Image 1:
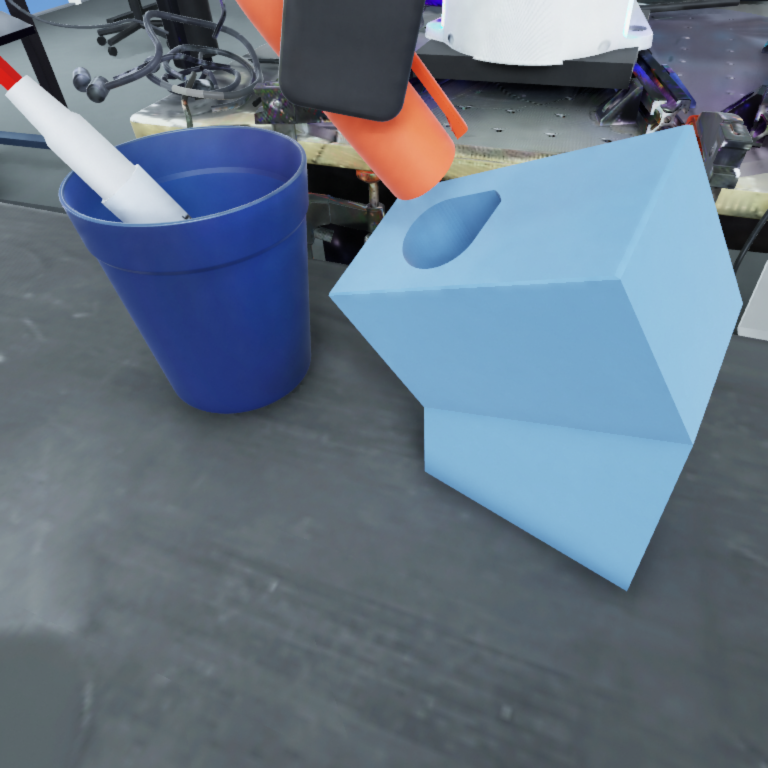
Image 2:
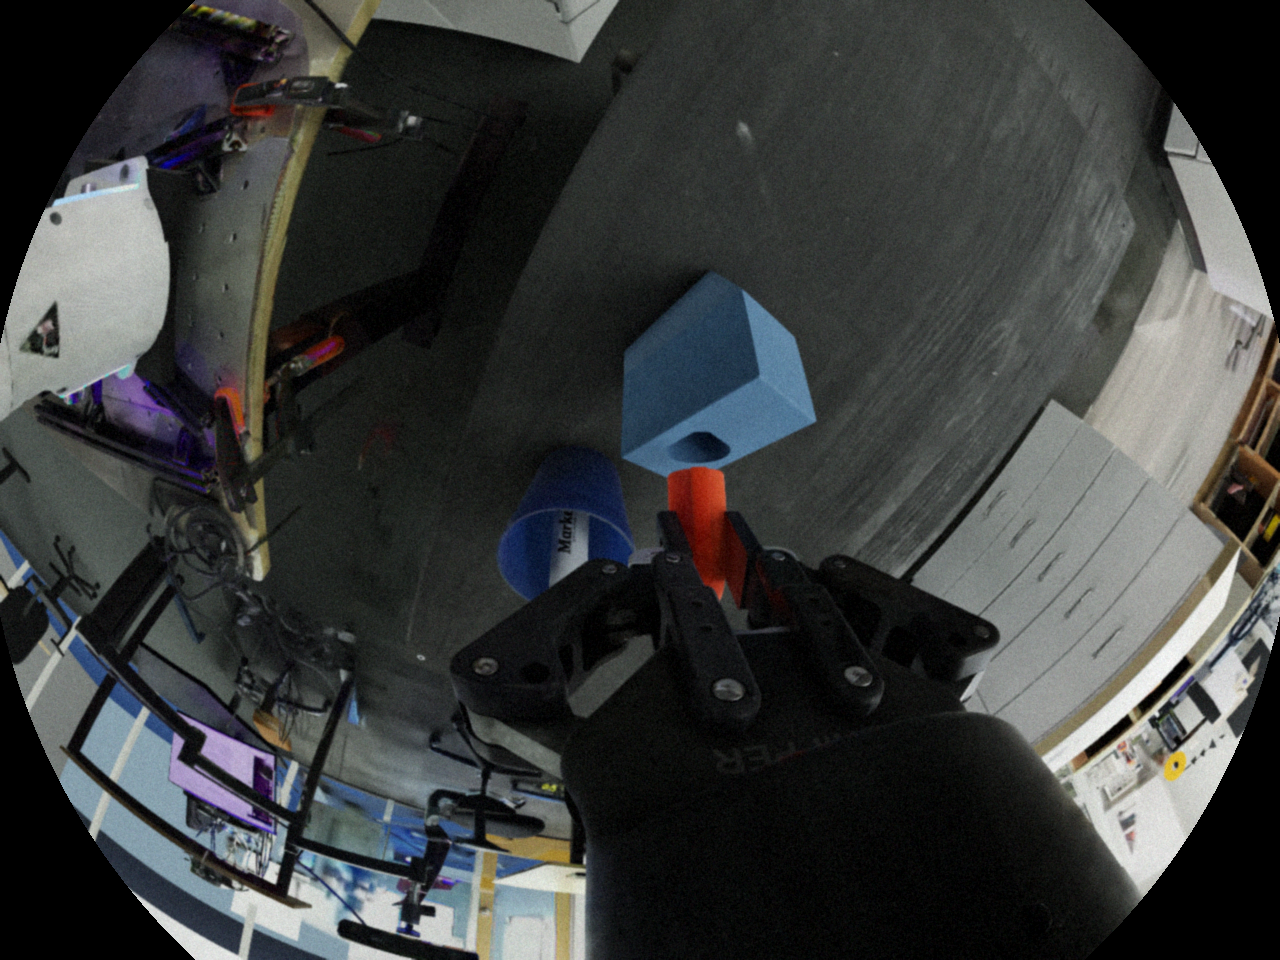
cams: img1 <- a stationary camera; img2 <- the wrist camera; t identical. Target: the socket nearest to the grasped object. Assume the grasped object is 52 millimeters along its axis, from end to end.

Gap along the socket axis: 13.9 mm

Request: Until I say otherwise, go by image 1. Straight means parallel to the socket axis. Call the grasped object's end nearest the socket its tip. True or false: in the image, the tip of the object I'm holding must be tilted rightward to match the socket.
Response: False

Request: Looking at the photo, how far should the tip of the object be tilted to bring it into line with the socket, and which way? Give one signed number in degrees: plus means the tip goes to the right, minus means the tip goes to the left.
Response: -7°
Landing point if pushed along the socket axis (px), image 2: [694, 445]

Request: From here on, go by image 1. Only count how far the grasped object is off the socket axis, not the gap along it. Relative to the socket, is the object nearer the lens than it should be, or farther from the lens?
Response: Farther

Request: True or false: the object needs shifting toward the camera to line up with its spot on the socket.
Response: True
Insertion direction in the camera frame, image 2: [0.01, -0.88, 0.47]
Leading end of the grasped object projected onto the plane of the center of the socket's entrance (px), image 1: [457, 215]
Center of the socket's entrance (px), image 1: [444, 228]

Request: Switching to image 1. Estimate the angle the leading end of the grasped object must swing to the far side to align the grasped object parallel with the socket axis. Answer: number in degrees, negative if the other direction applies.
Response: -1

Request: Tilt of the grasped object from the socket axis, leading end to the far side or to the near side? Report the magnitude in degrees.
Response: Far side, 1°
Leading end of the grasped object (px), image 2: [695, 474]
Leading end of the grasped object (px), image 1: [426, 165]
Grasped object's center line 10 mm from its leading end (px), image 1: [397, 129]

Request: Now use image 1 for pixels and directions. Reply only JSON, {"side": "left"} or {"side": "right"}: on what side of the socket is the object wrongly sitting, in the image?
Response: {"side": "right"}
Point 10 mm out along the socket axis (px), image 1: [422, 193]
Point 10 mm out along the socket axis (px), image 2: [699, 470]
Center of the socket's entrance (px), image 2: [698, 450]
